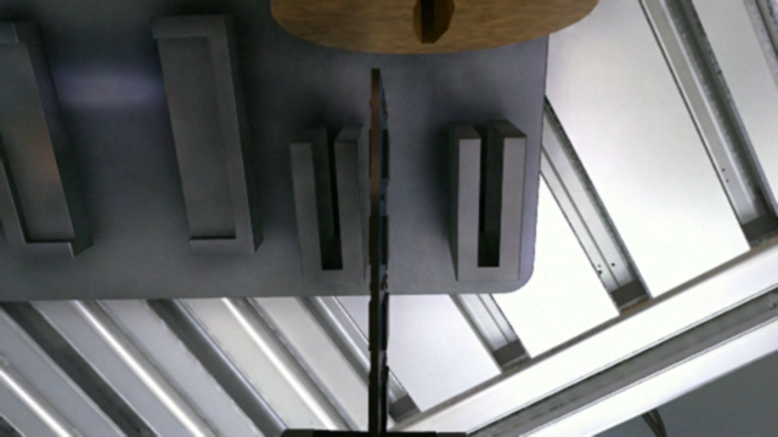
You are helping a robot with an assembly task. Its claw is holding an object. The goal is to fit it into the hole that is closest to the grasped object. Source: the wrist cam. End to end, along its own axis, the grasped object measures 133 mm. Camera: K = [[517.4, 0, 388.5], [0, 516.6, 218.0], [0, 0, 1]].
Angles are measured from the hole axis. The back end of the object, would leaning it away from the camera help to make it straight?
Yes
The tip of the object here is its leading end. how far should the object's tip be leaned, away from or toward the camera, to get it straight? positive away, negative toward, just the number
-4°
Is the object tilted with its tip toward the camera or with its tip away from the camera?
It's tilted 4° with its tip away from the camera.
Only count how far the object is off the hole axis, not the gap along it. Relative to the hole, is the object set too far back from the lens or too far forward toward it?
Too far back from the lens, 5.5 mm.
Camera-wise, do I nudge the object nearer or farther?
nearer
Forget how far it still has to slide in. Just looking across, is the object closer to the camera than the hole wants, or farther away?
farther away
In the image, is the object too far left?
Yes
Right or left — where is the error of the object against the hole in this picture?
Left
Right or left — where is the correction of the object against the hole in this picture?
Right
